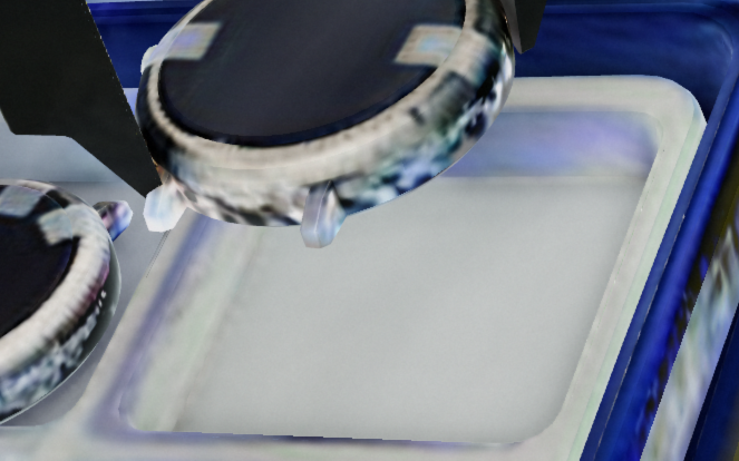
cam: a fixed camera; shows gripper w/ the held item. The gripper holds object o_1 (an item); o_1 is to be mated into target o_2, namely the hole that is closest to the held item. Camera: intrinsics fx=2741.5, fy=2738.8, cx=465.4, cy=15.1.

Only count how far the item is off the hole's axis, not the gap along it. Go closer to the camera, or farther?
Farther.
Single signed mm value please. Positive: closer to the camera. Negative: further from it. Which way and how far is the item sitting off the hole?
2.4
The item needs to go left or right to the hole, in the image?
Left
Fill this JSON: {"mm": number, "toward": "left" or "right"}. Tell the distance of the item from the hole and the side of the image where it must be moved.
{"mm": 0.8, "toward": "left"}
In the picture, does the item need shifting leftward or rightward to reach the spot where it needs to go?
It needs shifting leftward.
